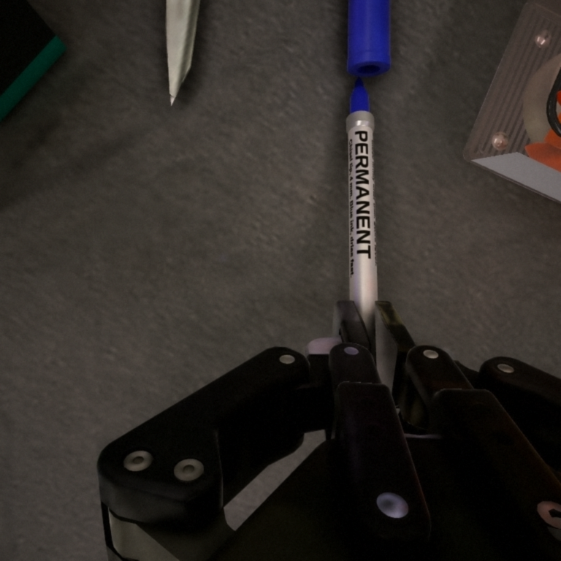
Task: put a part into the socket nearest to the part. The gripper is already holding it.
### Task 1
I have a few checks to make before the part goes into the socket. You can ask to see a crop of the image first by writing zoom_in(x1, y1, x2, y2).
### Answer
zoom_in(310, 30, 420, 140)
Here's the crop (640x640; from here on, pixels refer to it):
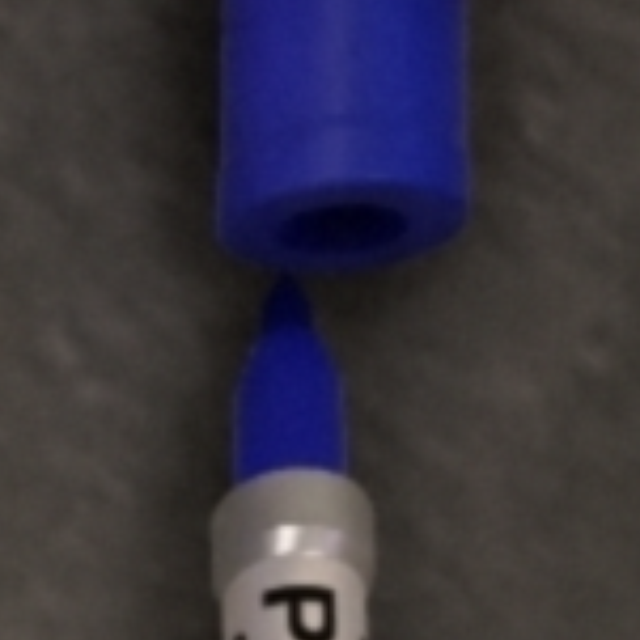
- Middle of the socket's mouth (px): [342, 229]
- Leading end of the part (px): [285, 280]
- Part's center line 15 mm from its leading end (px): [288, 436]
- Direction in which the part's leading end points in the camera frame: [0.04, -0.95, 0.32]
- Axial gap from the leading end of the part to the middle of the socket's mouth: 2 mm
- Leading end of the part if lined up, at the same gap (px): [341, 257]
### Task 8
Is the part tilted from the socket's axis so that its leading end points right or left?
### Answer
Left
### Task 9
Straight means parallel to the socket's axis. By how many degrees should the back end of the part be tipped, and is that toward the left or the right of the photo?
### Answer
1.5°, toward the left.
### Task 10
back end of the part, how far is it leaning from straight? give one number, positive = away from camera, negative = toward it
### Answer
-24.1°
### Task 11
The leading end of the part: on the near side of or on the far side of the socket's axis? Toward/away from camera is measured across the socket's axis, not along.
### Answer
Far side
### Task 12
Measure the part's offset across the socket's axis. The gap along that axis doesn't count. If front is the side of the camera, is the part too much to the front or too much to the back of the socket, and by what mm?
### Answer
Too much to the back, 4 mm.
